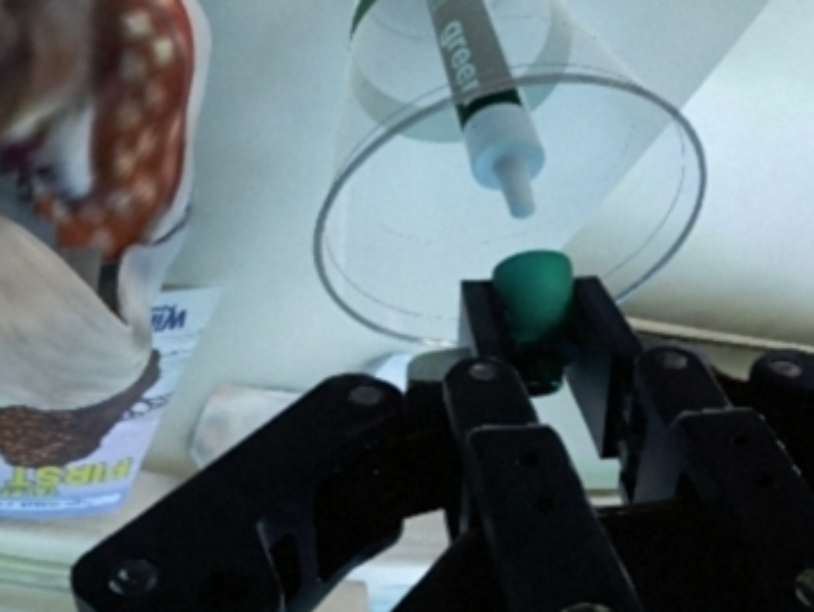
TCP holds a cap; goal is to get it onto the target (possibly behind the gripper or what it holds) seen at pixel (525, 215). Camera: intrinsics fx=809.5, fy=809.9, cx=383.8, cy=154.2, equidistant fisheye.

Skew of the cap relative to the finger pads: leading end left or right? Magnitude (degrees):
2 degrees right
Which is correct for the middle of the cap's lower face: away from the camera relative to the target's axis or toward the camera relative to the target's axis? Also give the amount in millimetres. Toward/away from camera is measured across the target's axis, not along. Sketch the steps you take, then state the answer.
Leading end at (531, 267), target at (525, 215)
Gap along the axis ≈ 13.1 mm
Pushed straight on, it lands at (516, 221)
Its miss has a component of 2.8 px away from the camera
Scale that way ≈ 2.8 px/mm
Offset = 2.8 / 2.8 = 1.0 mm
Answer: 1.0 mm away
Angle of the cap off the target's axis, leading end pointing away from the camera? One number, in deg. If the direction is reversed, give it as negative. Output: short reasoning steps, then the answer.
If it were straight, the cap would be seen about 55° from end-on
It's seen about 62° from end-on
Its tail end leans 62 - 55 = 7° away from the camera, so its leading end points toward the camera
Answer: -7
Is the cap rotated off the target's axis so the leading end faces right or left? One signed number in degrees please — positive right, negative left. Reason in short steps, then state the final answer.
Leading end at (531, 267)
20 mm back along its center line: (536, 355)
If it were straight, that would be at (554, 346)
The difference has a component of 20.4 px left
At about 5.03 px/mm, that's 20.4 / 5.03 = 4.1 mm
Its tail end leans asin(4.1 / 20) = 12° that way, so its leading end points right
Answer: 12
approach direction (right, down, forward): [-0.13, -0.69, 0.71]
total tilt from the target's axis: 13 degrees
